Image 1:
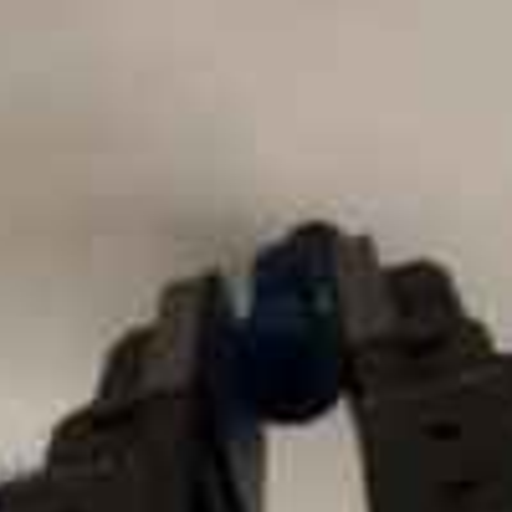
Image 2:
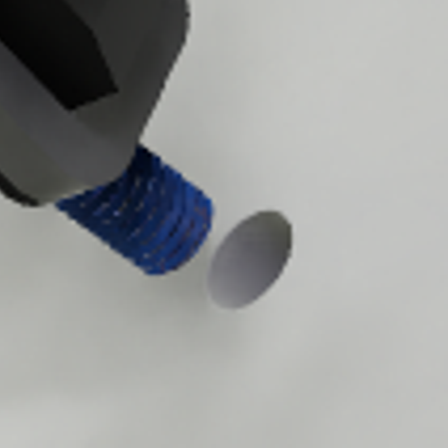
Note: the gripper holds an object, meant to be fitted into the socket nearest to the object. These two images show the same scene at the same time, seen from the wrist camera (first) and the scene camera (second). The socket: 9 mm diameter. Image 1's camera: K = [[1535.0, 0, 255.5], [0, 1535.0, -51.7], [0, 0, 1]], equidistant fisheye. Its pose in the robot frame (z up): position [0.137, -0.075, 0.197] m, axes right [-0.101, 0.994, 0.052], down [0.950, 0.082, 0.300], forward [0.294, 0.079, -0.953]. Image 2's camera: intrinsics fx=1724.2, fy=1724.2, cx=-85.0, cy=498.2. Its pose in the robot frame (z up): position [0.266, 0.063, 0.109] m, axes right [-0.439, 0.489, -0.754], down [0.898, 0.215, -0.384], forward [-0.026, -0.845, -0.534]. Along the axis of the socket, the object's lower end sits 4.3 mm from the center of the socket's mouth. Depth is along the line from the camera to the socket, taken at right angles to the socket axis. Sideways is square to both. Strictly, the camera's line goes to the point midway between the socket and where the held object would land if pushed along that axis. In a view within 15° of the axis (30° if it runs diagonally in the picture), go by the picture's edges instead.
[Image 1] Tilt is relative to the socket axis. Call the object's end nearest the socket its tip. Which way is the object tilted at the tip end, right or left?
Right

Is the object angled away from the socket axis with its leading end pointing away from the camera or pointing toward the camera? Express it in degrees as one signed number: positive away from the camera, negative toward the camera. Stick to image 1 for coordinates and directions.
+2
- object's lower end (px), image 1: (284, 269)
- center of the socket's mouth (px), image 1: (314, 252)
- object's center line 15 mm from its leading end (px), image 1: (288, 326)
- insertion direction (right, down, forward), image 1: [-0.05, -0.30, 0.95]
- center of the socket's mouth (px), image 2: (247, 259)
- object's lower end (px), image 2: (178, 236)
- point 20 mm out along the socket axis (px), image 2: (77, 140)
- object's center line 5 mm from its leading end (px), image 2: (136, 205)
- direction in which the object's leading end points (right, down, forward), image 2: [0.76, 0.42, 0.50]
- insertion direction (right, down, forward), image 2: [0.75, 0.38, 0.53]
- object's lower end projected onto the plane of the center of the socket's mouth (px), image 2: (212, 259)
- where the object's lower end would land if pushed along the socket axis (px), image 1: (282, 253)
